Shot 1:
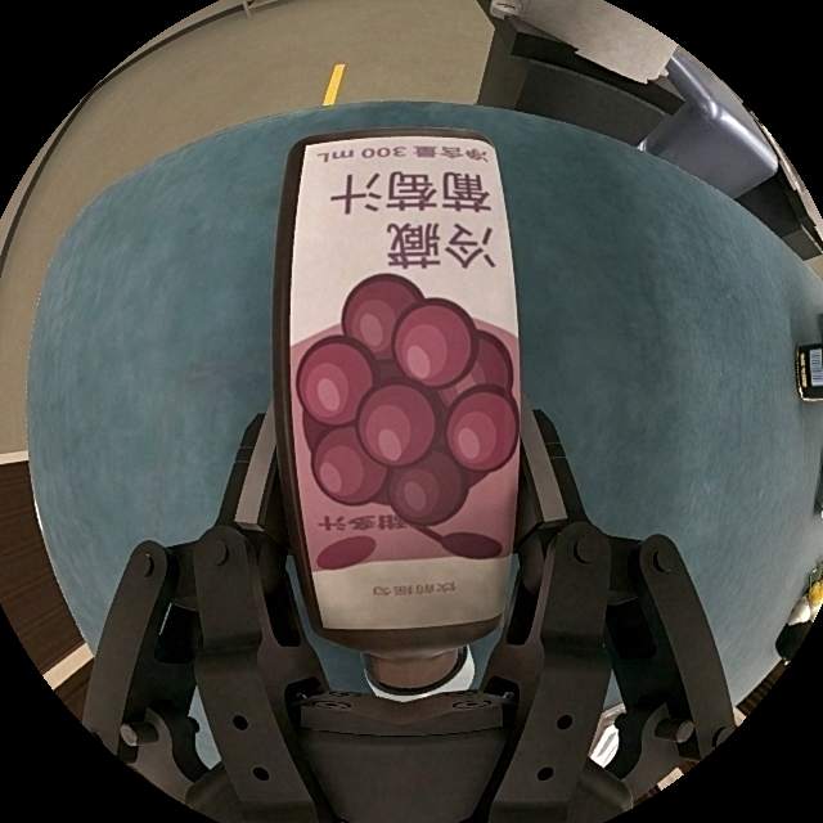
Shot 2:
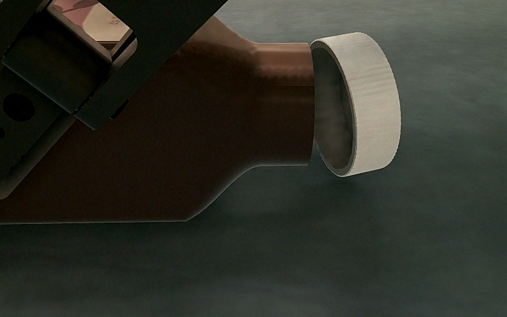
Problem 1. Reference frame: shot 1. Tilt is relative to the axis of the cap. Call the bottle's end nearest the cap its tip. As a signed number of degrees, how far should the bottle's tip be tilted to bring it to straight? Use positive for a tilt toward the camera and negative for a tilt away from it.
+8.2°
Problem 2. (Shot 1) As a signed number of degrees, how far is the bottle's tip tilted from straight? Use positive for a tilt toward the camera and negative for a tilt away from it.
-8.2°
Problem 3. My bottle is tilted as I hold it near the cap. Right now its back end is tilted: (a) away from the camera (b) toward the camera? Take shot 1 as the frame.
b
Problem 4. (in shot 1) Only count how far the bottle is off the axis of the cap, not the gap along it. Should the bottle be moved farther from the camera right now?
Yes
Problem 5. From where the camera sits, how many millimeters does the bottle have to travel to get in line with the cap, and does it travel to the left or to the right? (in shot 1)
1.2 mm, to the right
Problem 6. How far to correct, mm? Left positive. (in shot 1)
-1.2 mm
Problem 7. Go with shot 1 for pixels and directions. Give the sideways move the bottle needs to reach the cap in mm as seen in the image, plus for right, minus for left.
+1.2 mm
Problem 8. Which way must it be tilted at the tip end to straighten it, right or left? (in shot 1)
right
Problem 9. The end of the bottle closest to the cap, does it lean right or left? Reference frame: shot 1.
It leans left.
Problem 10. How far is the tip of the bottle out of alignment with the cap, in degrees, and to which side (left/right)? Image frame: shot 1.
12.0 degrees, left
